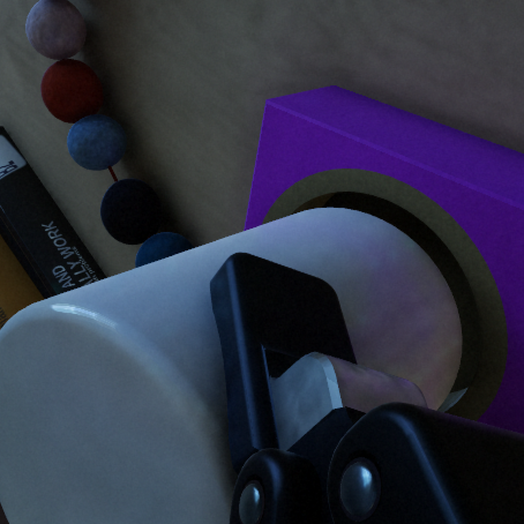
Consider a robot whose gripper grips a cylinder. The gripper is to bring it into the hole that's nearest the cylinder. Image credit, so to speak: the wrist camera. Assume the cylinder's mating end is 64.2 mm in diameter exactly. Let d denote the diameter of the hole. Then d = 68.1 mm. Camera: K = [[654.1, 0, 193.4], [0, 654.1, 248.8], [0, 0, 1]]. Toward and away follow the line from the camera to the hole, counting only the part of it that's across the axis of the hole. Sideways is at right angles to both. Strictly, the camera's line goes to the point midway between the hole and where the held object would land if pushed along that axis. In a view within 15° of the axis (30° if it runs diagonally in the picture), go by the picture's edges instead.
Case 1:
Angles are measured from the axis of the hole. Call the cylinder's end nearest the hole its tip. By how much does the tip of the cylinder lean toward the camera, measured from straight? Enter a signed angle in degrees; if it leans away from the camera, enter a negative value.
-9.7°

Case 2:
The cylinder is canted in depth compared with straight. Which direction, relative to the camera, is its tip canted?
Away from the camera

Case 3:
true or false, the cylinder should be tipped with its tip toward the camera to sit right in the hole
true
